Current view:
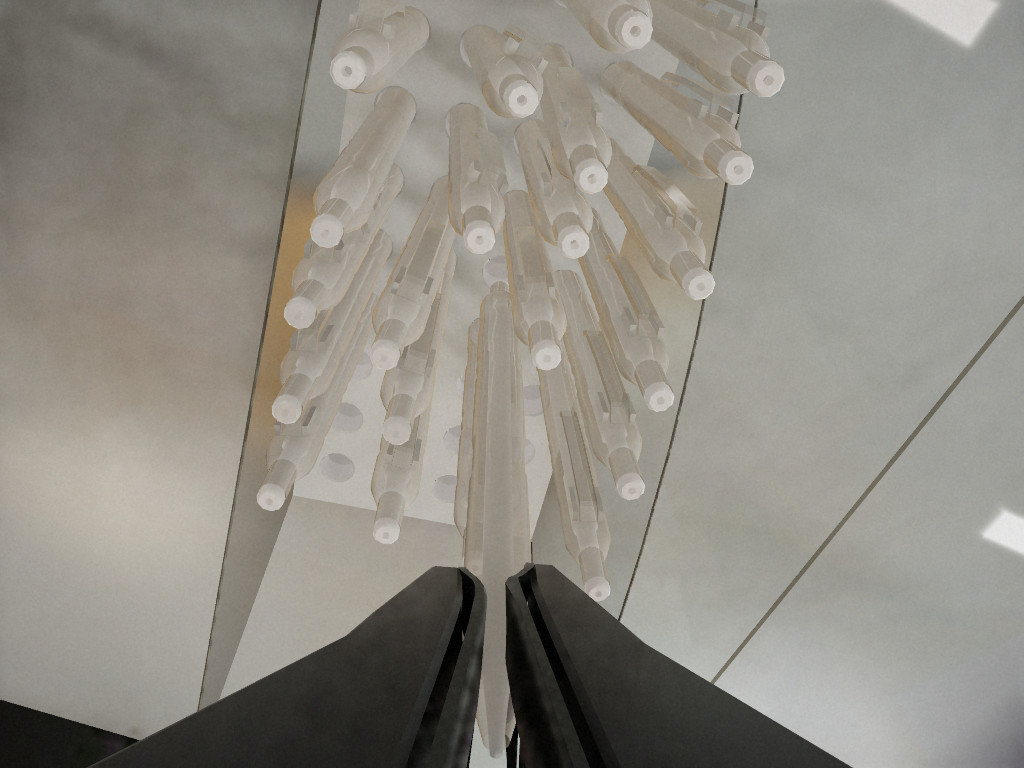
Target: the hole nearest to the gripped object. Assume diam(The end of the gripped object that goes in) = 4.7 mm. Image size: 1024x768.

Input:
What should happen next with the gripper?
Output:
Move the gripped object 3.4 mm to the far side. Then slide it straight in.
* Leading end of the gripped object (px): (500, 287)
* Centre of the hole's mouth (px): (501, 274)
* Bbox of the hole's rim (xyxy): [483, 257, 519, 290]
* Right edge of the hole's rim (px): (519, 274)
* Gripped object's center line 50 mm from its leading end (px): (499, 376)
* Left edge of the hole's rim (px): (483, 273)
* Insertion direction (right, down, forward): [0.00, -0.47, 0.88]
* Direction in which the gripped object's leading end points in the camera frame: [-0.01, -0.45, 0.90]
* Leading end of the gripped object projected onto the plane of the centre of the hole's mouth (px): (500, 262)
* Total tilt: 2°
